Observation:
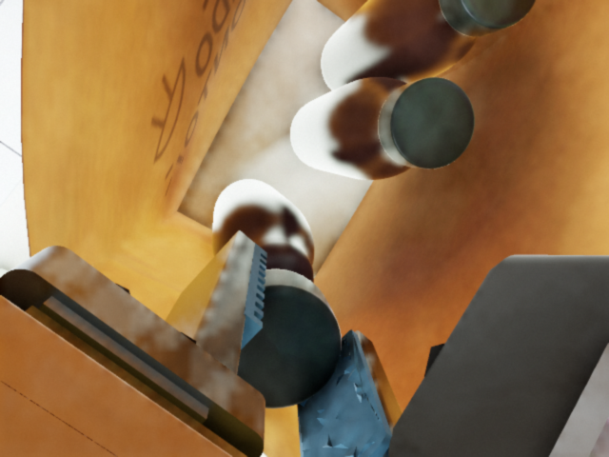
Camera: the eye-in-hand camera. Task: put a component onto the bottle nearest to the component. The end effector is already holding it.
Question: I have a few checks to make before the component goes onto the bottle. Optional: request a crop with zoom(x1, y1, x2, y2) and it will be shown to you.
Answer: zoom(150, 210, 380, 440)
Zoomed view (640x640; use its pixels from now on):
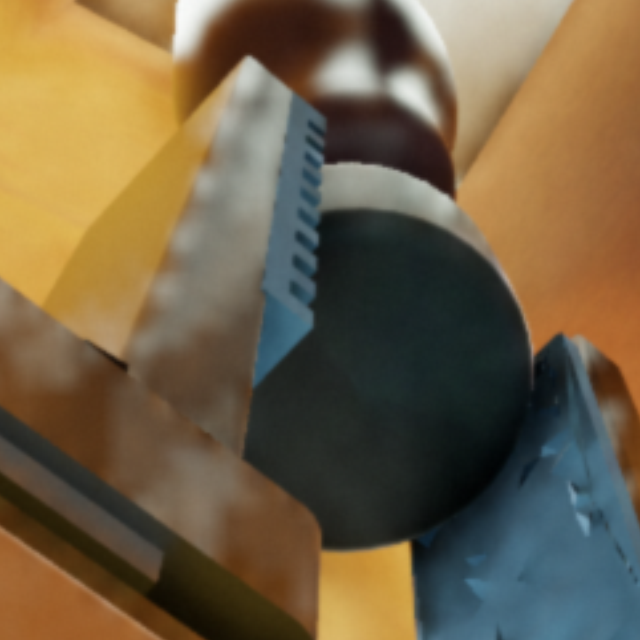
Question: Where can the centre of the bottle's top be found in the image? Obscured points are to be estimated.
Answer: [363, 206]
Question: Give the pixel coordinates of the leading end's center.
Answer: [343, 319]
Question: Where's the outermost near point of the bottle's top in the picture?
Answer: [334, 129]
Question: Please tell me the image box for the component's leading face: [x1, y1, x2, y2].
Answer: [176, 160, 505, 470]
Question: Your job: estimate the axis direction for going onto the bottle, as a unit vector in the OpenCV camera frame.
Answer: [-0.18, -0.18, 0.97]
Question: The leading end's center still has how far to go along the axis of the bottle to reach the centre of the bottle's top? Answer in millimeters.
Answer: 38.4 mm
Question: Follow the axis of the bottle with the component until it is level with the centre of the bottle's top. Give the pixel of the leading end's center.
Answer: [307, 202]
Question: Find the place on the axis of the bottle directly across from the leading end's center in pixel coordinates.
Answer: [415, 323]
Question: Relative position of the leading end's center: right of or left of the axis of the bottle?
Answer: left
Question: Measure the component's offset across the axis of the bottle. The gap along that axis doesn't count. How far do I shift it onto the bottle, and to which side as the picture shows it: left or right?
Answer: 6.3 mm to the right
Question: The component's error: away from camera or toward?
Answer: Toward the camera.
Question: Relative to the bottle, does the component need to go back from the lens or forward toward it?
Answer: Back from the lens, 3.2 mm.
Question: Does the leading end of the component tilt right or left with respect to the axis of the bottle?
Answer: right
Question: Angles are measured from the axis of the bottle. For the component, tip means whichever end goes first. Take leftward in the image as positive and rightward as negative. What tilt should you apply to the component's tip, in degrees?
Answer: 3.4°
